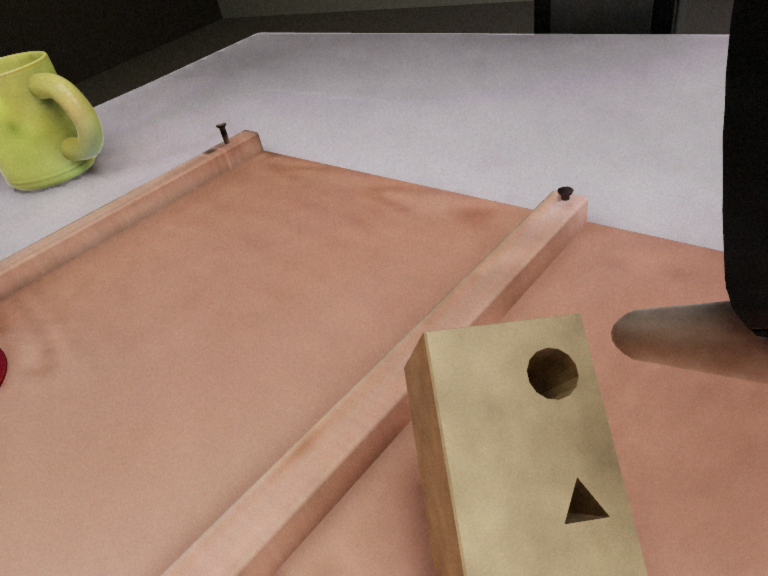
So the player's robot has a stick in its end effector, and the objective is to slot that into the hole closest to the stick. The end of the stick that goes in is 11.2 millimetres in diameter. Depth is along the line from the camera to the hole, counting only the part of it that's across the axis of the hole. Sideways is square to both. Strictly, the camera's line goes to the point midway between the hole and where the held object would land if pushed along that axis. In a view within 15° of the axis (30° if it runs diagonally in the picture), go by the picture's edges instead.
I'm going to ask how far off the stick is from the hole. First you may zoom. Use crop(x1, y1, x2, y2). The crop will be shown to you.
crop(458, 200, 768, 510)
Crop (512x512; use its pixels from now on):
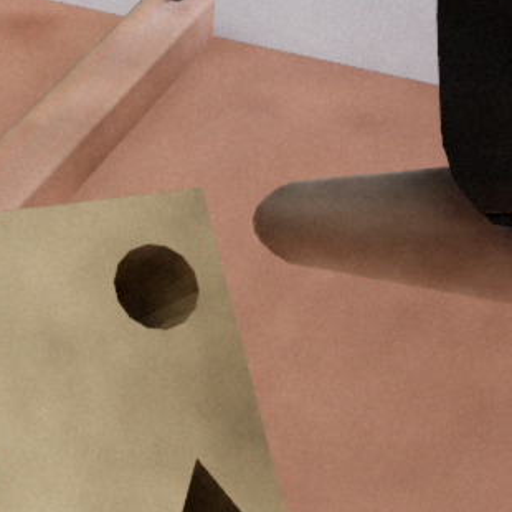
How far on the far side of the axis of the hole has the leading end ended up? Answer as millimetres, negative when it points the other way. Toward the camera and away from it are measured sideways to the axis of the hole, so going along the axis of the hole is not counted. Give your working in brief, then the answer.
Leading end at (279, 222), hole at (156, 286)
Gap along the axis ≈ 31.7 mm
Pushed straight in, it lands at (172, 279)
Its miss has a component of 17.6 px to the far side
Scale that way ≈ 6.68 px/mm
Offset = 17.6 / 6.68 = 2.6 mm
Answer: 2.6
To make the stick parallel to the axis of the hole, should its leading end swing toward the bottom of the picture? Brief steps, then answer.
Leading end at (279, 222)
20 mm back along its center line: (403, 227)
If it were straight, that would be at (386, 165)
The difference has a component of 63.6 px toward the bottom of the picture
At about 11.89 px/mm, that's 63.6 / 11.89 = 5.3 mm
Its back end leans asin(5.3 / 20) = 15° that way, so its leading end points toward the top of the picture
Answer: Yes
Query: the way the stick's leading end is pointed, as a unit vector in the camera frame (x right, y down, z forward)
[-0.12, 0.06, 0.99]
